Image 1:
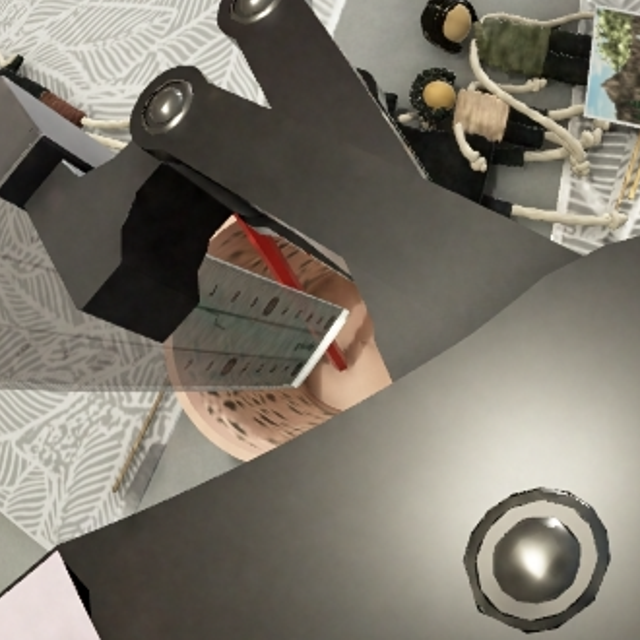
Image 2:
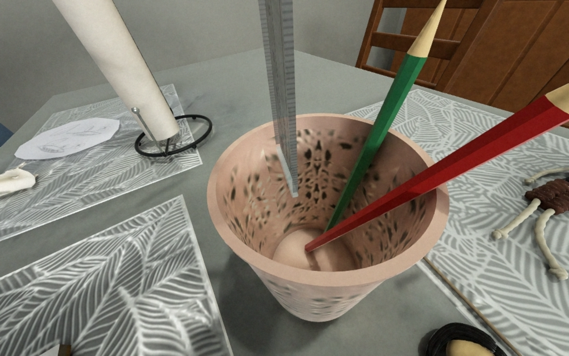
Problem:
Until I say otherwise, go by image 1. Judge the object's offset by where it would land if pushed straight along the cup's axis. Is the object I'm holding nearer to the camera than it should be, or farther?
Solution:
It's nearer than it should be.

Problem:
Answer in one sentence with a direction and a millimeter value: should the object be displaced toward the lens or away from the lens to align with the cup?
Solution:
It should be displaced 13.3 mm away from the lens.

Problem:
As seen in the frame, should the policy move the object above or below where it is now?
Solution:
Above

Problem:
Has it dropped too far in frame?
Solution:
Yes

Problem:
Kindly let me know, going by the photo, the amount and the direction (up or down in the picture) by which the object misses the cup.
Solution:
Down, 4.7 mm
